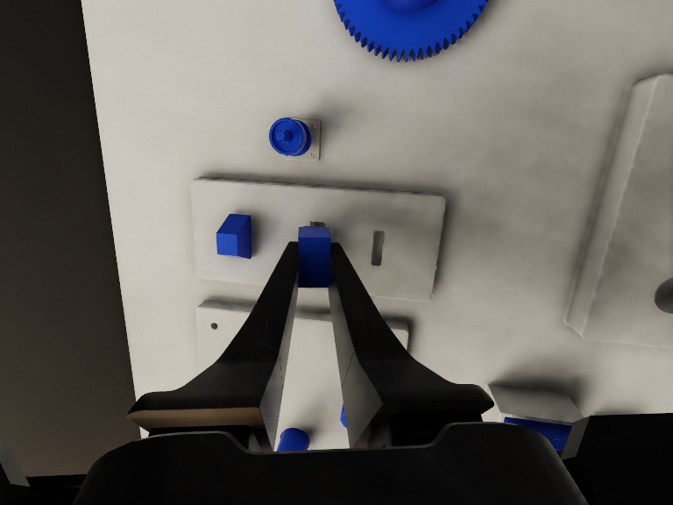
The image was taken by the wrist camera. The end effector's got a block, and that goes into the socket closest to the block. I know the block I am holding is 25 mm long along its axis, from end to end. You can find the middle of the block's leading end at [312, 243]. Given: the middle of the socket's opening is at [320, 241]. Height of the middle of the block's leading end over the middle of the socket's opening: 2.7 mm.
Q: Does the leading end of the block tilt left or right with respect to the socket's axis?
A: Left
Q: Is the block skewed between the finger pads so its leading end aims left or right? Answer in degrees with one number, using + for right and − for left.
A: 0
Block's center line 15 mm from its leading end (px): [313, 254]
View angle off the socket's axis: 18°
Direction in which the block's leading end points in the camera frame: [-0.09, -0.33, 0.94]
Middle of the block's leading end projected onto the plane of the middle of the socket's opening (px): [313, 242]
